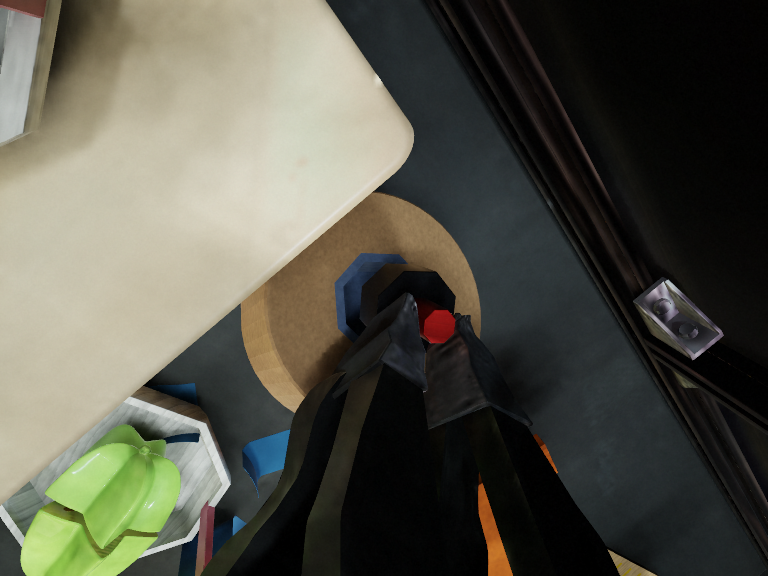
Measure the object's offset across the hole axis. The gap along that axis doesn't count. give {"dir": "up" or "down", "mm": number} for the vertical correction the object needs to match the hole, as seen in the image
{"dir": "up", "mm": 0.7}
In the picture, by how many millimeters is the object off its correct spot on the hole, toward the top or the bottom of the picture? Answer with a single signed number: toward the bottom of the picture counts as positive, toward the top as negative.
+0.7 mm
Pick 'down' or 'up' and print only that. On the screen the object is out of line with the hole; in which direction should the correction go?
up
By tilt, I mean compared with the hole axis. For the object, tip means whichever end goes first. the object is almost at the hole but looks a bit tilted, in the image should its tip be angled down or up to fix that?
its tip should be angled down.
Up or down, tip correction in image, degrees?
Down 19°
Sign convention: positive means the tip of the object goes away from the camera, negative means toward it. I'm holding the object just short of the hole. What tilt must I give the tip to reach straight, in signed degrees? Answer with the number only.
-13
